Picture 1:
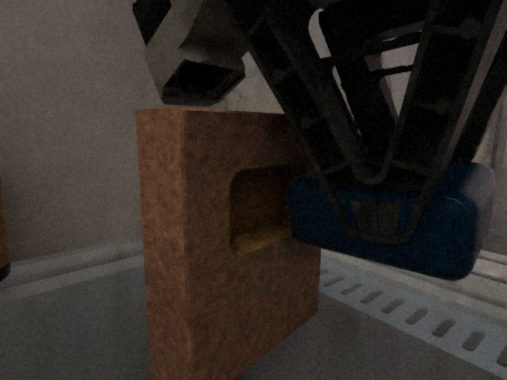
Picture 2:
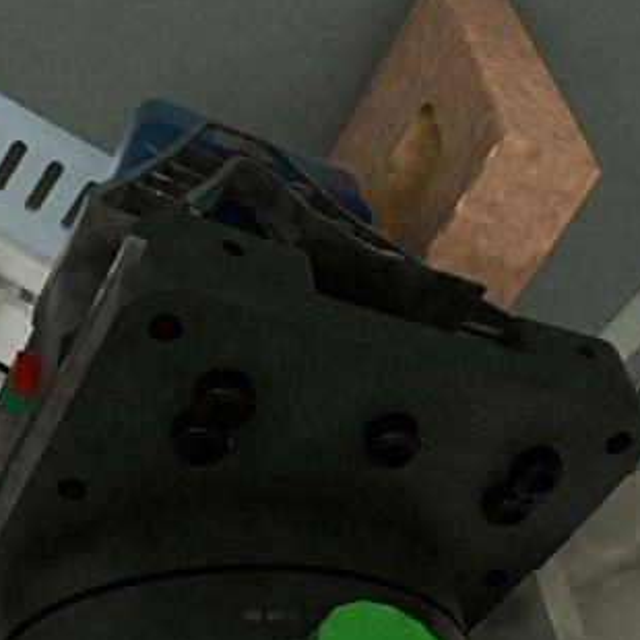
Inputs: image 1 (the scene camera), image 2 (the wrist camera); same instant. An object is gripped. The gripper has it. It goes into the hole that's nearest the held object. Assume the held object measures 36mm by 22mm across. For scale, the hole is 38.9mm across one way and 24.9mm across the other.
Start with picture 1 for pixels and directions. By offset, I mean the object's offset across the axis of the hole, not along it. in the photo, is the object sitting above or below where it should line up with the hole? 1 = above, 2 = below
1
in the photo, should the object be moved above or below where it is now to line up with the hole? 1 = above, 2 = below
2
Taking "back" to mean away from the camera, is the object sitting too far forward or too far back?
too far back
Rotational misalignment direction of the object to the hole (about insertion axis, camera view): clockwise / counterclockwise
counterclockwise
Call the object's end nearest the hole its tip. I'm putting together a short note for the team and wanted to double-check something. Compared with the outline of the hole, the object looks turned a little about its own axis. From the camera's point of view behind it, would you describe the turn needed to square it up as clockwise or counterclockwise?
Clockwise
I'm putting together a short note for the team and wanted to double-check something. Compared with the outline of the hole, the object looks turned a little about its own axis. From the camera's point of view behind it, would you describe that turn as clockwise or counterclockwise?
Counterclockwise
